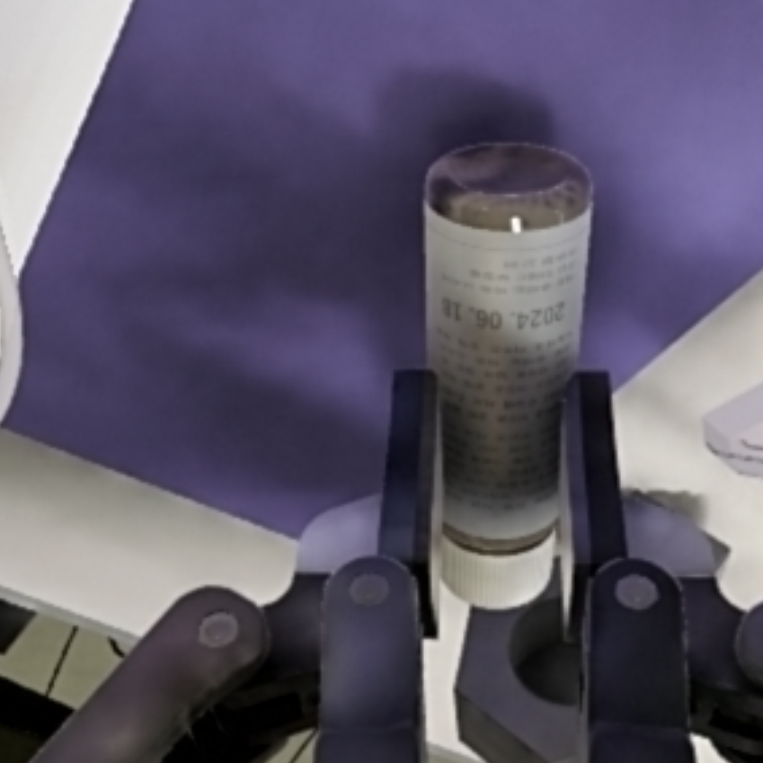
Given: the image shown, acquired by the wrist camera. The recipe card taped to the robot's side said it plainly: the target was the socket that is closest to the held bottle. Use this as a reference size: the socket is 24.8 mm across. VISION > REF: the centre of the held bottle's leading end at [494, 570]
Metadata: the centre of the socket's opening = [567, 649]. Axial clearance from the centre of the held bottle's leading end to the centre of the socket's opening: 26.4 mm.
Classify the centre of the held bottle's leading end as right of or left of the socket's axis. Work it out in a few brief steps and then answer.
Leading end at [494, 570], socket at [567, 649]
Gap along the axis ≈ 26.4 mm
Pushed straight in, it lands at [495, 633]
Its miss has a component of 72.9 px left
Scale that way ≈ 4.83 px/mm
Offset = 72.9 / 4.83 = 15.1 mm
=> left
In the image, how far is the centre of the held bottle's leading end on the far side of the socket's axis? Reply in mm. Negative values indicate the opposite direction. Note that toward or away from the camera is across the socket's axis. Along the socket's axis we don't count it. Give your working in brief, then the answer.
Leading end at [494, 570], socket at [567, 649]
Gap along the axis ≈ 26.4 mm
Pushed straight in, it lands at [495, 633]
Its miss has a component of 11.5 px farther from the camera
Scale that way ≈ 4.37 px/mm
Offset = 11.5 / 4.37 = 2.6 mm
=> +2.6
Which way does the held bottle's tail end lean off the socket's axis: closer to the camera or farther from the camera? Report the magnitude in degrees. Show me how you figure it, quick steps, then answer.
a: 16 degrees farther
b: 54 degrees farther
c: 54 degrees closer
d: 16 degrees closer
If it were straight, the held bottle would be seen about 30° from end-on
It's seen about 46° from end-on
Its tail end leans 46 - 30 = 16° farther from the camera, so its leading end points closer to the camera
=> a
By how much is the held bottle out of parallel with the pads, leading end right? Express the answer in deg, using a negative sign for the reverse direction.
-1
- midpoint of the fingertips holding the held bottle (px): [501, 412]
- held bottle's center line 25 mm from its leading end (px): [498, 465]
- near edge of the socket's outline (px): [566, 706]
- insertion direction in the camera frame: [0.04, 0.56, 0.82]
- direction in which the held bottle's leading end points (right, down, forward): [0.00, 0.78, 0.63]
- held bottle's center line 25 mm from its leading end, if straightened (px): [493, 496]
